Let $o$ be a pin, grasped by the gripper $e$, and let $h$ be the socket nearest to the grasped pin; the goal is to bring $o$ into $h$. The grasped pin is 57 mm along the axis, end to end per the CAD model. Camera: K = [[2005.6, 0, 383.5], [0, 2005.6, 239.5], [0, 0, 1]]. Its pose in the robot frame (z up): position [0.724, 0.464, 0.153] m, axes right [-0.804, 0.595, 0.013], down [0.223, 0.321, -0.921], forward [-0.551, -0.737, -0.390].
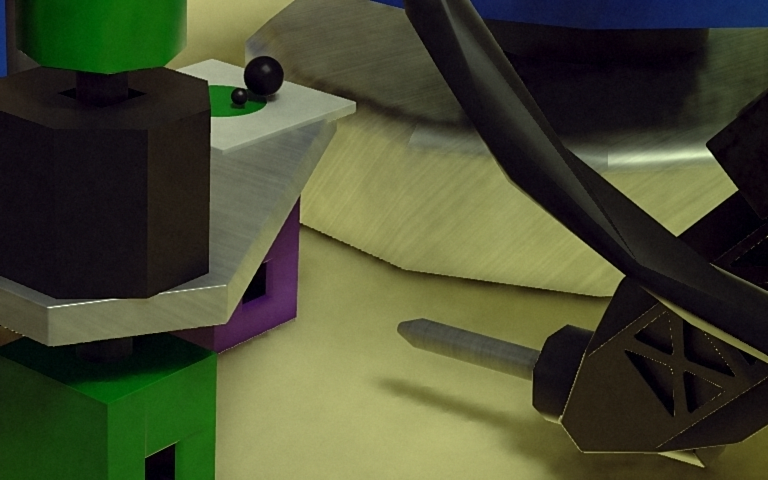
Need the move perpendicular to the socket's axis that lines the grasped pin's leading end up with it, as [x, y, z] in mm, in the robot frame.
[-2.3, -0.7, -3.6]
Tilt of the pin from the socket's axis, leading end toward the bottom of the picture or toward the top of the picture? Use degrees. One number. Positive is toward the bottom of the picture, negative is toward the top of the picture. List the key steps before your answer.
Leading end at (399, 327)
30 mm back along its center line: (558, 372)
If it were straight, that would be at (552, 385)
The difference has a component of 14.4 px toward the top of the picture
At about 6.53 px/mm, that's 14.4 / 6.53 = 2.2 mm
Its back end leans asin(2.2 / 30) = 4° that way, so its leading end points toward the bottom of the picture
Final answer: 4
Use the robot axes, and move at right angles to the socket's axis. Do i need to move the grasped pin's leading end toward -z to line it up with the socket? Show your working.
Move toward the bottom of the picture ≈ 1.8 mm, along [0.52, 0.12, -0.85]
Move further from the camera ≈ 3.9 mm, along [-0.82, -0.23, -0.53]
z: 1.8 × -0.85 + 3.9 × -0.53 = -3.6 mm
Final answer: yes
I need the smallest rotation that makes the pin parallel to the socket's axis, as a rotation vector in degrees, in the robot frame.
[-3, -1, -3]
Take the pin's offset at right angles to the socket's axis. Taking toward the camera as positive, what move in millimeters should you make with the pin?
-3.9 mm
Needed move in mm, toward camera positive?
-3.9 mm
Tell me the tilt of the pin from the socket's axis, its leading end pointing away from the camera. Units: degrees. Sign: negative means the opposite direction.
-1
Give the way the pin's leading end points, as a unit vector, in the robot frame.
[0.31, -0.95, -0.03]
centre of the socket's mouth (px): (256, 284)
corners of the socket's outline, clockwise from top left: (244, 273), (268, 262), (268, 295), (244, 306)
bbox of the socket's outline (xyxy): [244, 262, 268, 306]
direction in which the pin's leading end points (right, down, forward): [-0.81, -0.21, 0.54]
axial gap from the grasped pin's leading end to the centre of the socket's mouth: 33.1 mm
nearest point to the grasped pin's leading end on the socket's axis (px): (407, 342)
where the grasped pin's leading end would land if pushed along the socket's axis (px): (247, 269)
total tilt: 4°
